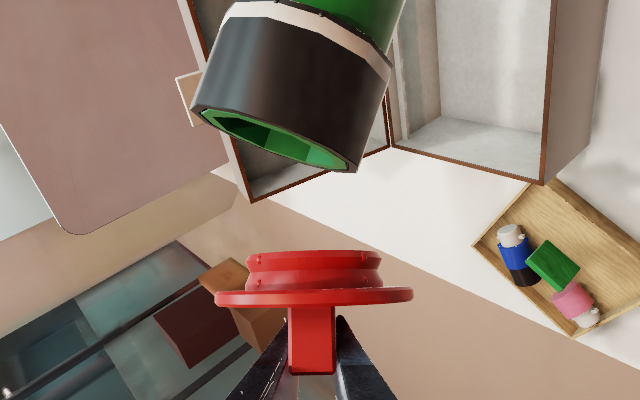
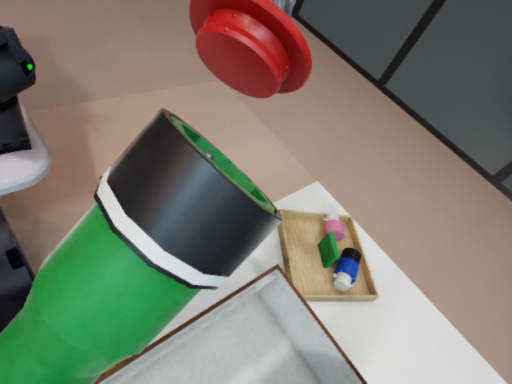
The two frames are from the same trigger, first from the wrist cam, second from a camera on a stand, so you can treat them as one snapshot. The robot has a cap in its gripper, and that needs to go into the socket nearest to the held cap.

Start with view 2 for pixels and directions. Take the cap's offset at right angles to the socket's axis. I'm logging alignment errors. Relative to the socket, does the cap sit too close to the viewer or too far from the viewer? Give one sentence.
It sits too far from the viewer.
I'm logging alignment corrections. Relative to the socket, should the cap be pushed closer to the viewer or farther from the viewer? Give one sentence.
It should be pushed closer to the viewer.
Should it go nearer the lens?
Yes
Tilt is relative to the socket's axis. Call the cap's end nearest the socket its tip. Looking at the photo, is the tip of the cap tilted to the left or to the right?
To the right.
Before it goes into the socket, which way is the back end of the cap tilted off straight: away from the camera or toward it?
The back end is tilted 19° away from the camera.
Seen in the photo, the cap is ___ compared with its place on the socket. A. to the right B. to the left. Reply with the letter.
B
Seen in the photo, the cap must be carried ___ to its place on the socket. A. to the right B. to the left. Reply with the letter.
A
